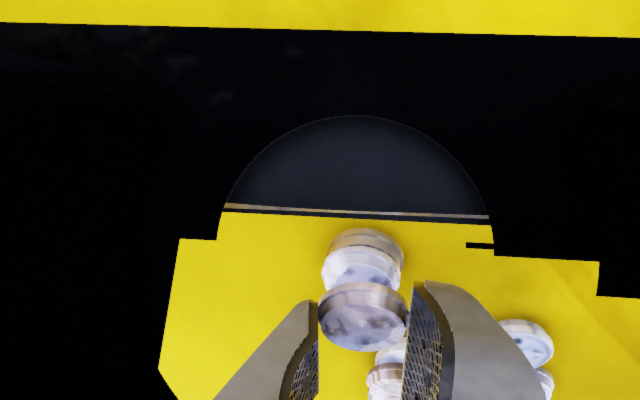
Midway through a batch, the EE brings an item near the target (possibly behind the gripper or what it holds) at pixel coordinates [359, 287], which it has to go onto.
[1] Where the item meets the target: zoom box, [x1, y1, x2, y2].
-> [300, 130, 500, 330]
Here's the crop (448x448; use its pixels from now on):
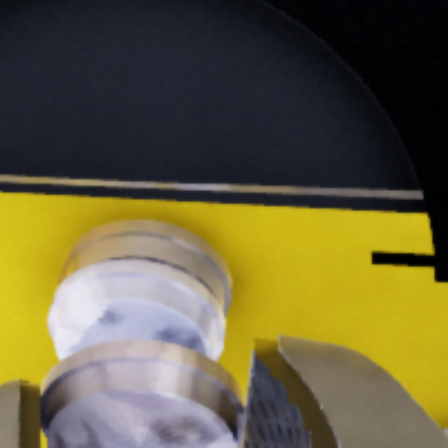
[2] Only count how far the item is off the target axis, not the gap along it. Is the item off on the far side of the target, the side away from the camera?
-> No
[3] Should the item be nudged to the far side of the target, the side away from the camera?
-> Yes
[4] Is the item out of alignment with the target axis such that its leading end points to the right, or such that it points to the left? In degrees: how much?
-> 3° left
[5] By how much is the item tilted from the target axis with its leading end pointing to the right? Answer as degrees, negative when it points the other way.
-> -3
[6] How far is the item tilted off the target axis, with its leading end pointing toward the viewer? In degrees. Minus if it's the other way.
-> 1
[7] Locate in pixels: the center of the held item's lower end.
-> (141, 401)
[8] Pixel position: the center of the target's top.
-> (133, 351)
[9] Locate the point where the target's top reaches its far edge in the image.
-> (127, 400)
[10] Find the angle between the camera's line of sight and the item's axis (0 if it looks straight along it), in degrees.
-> 54
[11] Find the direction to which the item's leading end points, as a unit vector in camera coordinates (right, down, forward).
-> [0.10, -0.67, 0.73]
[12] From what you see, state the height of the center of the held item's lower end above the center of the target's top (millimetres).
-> 17.6
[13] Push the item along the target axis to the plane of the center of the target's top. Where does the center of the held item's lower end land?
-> (152, 297)
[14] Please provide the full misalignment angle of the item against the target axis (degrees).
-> 3
